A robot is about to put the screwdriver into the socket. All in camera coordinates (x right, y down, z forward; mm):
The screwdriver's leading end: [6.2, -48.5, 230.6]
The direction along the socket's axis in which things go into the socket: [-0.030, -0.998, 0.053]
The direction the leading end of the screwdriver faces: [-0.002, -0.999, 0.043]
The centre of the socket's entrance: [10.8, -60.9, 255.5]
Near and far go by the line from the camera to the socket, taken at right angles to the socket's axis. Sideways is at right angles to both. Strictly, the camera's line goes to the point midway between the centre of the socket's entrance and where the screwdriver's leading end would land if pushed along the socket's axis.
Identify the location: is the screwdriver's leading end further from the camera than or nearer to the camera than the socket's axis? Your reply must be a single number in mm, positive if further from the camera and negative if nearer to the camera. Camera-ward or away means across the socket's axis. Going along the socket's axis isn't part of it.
-24
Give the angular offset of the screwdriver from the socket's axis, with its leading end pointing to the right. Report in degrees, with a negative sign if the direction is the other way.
+2
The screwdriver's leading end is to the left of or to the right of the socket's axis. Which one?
Left
